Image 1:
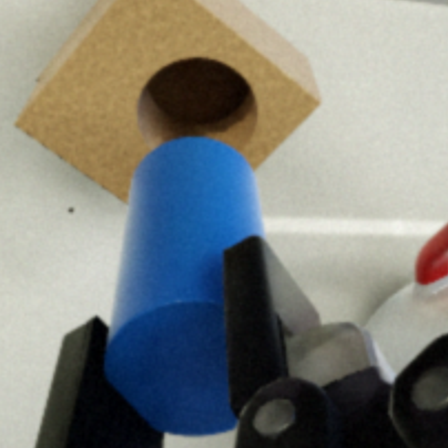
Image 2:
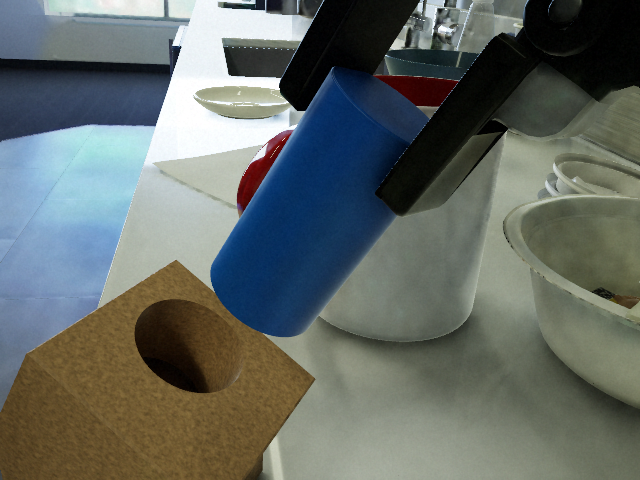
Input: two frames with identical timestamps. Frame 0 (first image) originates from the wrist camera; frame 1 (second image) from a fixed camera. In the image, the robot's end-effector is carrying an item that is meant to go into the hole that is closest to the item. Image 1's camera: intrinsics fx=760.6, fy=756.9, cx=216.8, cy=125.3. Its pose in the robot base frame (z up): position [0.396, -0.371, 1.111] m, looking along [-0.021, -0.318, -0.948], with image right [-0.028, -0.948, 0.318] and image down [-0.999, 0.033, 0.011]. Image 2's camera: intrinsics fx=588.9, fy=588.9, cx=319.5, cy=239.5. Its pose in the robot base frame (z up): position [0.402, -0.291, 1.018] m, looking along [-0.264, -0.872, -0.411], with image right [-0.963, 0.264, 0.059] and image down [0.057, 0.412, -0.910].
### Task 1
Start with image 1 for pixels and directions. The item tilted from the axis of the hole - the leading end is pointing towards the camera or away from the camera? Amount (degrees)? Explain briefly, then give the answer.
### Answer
Leading end at (194, 193)
50 mm back along its center line: (193, 340)
If it were straight, that would be at (187, 338)
The difference has a component of 1.9 px away from the camera
At about 4.56 px/mm, that's 1.9 / 4.56 = 0.4 mm
Its tail end leans asin(0.4 / 50) = 0° that way
=> 0°

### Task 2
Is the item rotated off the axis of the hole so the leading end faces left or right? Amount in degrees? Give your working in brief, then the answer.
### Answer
Leading end at (194, 193)
50 mm back along its center line: (193, 340)
If it were straight, that would be at (187, 338)
The difference has a component of 5.8 px right
At about 5.8 px/mm, that's 5.8 / 5.8 = 1.0 mm
Its tail end leans asin(1.0 / 50) = 1° that way, so its leading end points left
=> Left, 1°

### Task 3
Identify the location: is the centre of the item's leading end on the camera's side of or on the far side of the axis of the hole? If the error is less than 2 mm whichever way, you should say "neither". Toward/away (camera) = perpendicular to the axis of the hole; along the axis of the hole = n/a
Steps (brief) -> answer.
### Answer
Image 1: leading end at (194, 193), hole at (197, 115)
Image 2: leading end at (263, 292), hole at (191, 343)
Let g be the gap along the axis, d the offset away from image 1's camera, and s the offset to the right in image 1
s ≈ 0.1 mm
In image 1 it looks 18.3 mm out along the axis: 0.41 g + 0.91 d = 18.3
In image 2 it looks 20.4 mm out along the axis: 0.7 g + 0.32 d + 0.64 s = 20.4
Solving: g = 25.0 mm, d = 8.8 mm
=> Far side
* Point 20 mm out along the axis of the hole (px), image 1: (195, 149)
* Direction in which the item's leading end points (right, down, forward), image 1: [-0.02, -0.43, 0.90]
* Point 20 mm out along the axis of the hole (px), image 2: (223, 296)
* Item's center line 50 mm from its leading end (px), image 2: (372, 140)
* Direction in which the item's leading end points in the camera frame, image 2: [-0.52, 0.70, 0.49]
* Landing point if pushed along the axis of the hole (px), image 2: (221, 349)
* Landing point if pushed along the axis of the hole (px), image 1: (196, 145)
